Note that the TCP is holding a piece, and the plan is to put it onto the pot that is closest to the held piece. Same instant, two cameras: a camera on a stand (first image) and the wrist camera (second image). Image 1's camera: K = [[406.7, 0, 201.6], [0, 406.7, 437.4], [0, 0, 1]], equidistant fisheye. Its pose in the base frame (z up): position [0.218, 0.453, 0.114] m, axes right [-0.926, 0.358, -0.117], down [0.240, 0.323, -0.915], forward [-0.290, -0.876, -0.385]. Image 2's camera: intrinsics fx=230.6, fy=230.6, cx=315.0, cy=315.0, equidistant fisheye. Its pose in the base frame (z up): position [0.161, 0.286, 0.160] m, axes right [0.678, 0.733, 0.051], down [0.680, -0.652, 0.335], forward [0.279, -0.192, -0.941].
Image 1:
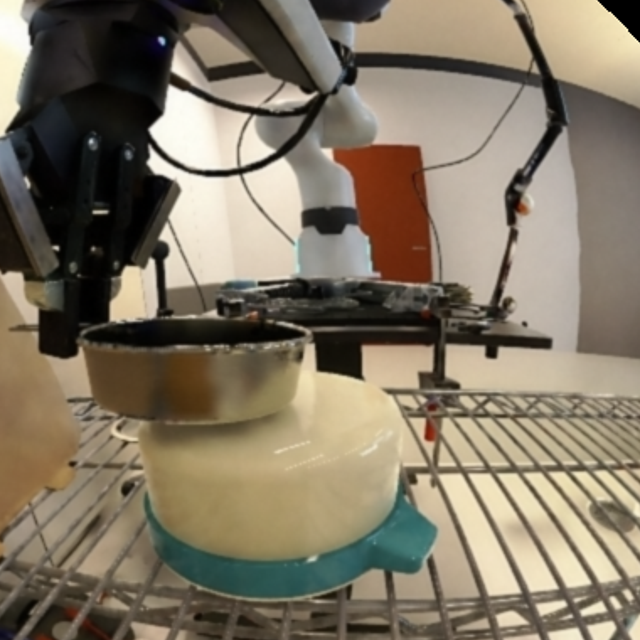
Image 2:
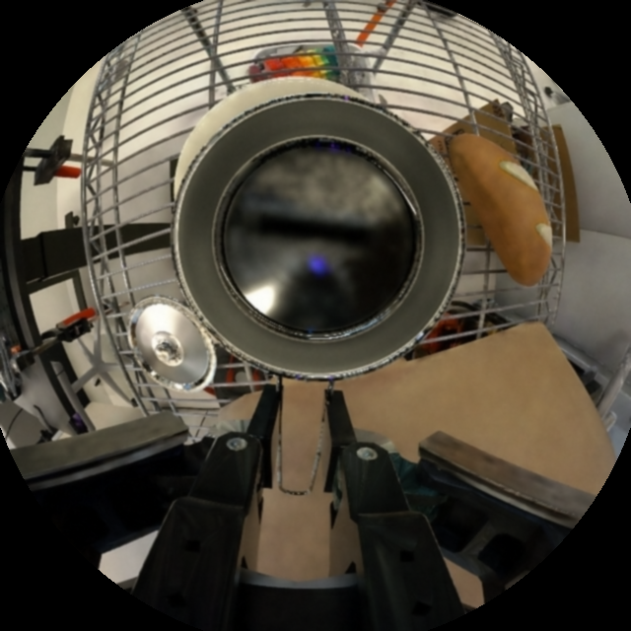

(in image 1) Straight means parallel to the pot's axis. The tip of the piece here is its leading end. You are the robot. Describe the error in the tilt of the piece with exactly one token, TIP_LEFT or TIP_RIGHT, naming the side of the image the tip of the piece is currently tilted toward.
TIP_LEFT
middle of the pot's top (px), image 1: [268, 399]
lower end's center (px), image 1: [194, 391]
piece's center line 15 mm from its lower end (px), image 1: [193, 357]
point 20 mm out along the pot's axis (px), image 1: [265, 355]
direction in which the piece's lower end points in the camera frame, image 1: [0.00, 0.92, 0.39]
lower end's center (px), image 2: [318, 235]
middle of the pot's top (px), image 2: [290, 169]
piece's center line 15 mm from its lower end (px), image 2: [319, 230]
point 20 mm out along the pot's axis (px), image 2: [287, 154]
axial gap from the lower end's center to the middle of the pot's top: 7.4 mm
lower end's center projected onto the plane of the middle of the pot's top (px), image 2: [317, 235]
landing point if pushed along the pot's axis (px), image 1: [196, 407]

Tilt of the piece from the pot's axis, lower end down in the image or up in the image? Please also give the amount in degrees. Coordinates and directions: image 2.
6.2 degrees down
